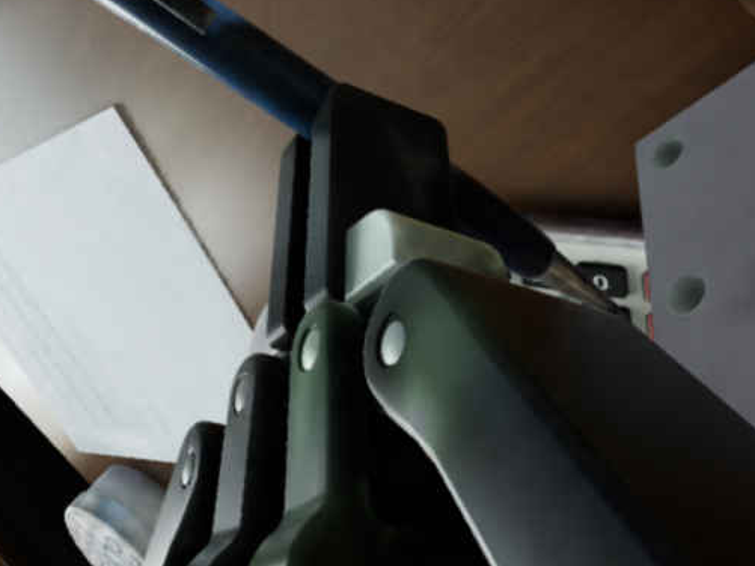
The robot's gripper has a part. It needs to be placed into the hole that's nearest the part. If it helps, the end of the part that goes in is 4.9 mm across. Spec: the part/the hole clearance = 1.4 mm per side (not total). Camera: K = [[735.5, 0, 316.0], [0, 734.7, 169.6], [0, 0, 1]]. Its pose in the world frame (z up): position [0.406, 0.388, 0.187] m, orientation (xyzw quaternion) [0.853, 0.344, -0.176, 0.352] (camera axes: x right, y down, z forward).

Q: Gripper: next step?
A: Tilt the part's tail end 6 deg toward the bottom of the picture and 5 deg to the near side, pivoting on its leading end. Move the part 8.6 mm toward the top of the picture and 1.3 mm to the near side. Then guide it straight in.
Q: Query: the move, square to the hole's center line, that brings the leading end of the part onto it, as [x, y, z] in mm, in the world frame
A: [-2.2, 7.0, -4.7]
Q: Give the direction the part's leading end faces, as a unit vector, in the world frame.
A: [0.96, -0.01, -0.29]
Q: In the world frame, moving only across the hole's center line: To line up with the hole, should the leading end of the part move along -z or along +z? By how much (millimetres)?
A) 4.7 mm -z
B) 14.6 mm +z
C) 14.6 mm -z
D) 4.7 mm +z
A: A
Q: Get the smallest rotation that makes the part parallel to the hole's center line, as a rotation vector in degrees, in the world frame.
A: [0, 8, 0]
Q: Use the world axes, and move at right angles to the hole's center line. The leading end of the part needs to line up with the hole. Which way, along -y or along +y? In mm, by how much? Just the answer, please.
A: +y, 7.0 mm
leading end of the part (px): [617, 312]
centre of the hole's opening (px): [686, 293]
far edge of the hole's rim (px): [672, 286]
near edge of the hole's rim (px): [701, 300]
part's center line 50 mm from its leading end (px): [388, 158]
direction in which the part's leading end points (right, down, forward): [0.83, 0.54, 0.15]
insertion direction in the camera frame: [0.87, 0.44, 0.24]
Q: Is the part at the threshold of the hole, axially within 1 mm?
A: no
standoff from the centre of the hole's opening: 9.7 mm
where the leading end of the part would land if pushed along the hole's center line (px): [658, 333]
